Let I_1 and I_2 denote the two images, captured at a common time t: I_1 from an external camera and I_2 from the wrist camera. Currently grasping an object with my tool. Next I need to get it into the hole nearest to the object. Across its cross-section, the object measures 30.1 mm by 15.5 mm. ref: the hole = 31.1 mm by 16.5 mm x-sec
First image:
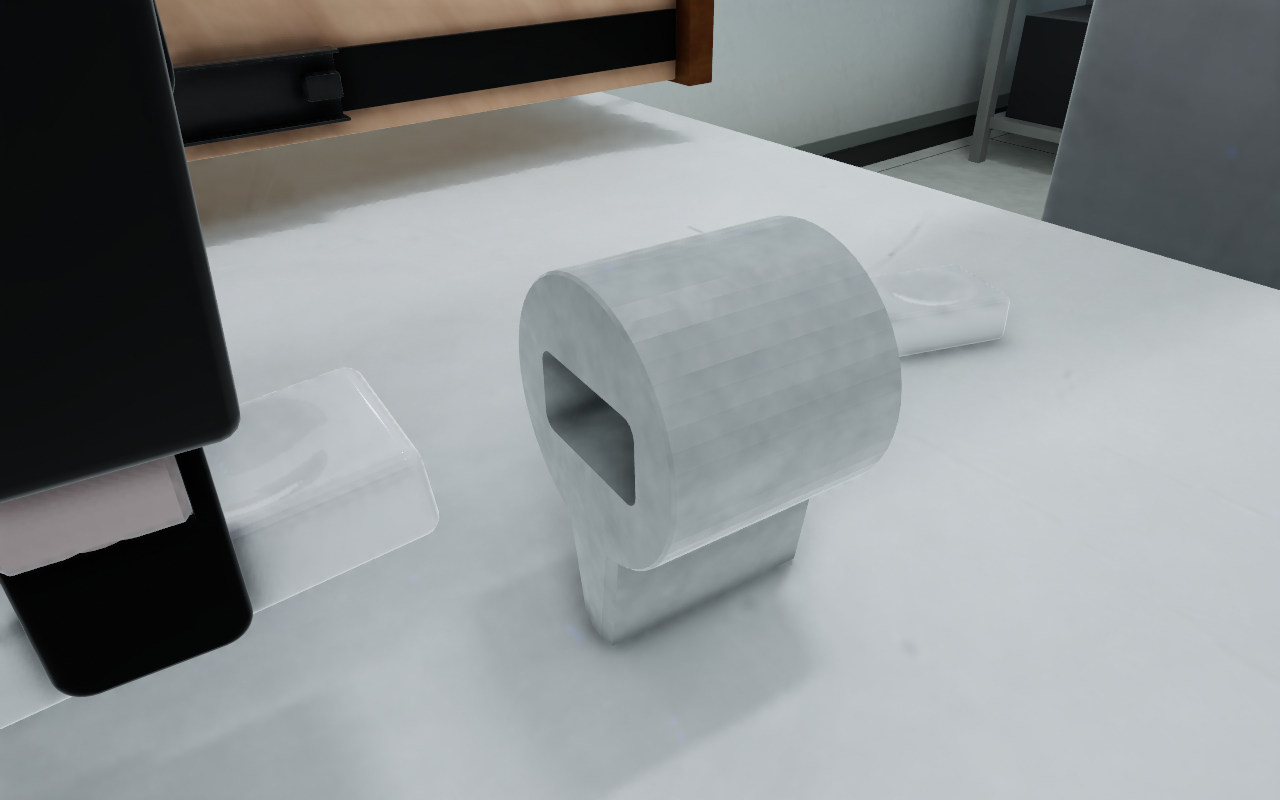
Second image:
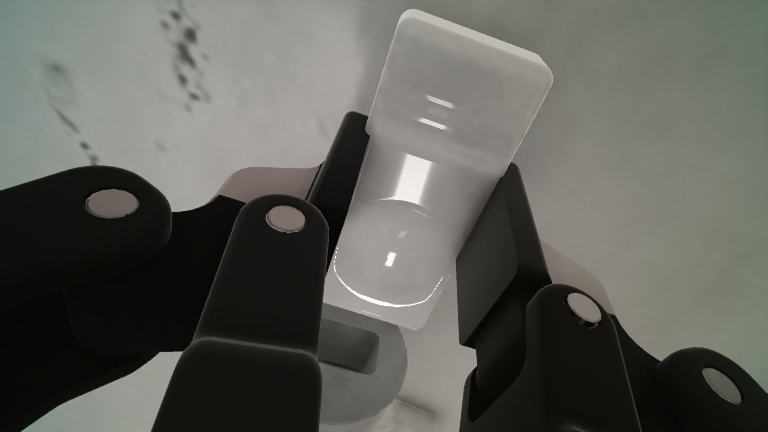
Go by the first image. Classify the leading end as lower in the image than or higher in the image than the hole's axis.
Higher
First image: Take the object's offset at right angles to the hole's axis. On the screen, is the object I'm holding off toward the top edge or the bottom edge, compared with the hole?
top
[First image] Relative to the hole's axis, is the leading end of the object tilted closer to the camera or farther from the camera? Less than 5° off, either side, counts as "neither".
neither
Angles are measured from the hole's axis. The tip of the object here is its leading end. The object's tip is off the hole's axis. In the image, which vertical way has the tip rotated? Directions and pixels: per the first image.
Up
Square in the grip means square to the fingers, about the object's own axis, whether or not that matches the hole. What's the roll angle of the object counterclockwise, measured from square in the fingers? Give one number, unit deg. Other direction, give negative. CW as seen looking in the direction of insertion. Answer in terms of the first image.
-1
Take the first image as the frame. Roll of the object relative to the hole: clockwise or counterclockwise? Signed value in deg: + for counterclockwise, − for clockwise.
-2
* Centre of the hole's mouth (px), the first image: [586, 424]
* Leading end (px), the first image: [400, 440]
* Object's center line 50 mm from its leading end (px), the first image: [29, 589]
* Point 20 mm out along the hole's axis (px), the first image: [474, 463]
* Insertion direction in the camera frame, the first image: [0.85, -0.29, 0.45]
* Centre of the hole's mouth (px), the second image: [332, 342]
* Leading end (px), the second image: [369, 300]
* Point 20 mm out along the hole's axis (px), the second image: [348, 303]
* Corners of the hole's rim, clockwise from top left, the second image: [292, 309], [380, 334], [375, 377], [278, 351]
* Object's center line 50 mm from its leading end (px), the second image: [437, 135]
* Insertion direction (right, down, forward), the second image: [-0.31, 0.75, 0.59]
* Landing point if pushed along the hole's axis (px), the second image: [341, 360]
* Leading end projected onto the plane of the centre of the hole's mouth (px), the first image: [572, 386]
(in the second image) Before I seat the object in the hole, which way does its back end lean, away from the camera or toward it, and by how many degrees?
Away from the camera, by 4 degrees.
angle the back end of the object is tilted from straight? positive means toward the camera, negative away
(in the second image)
-4°
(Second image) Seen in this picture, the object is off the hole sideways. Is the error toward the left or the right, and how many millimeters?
Toward the right, 5 mm
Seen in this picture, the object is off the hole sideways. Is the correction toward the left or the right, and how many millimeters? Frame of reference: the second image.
Toward the left, 5 mm
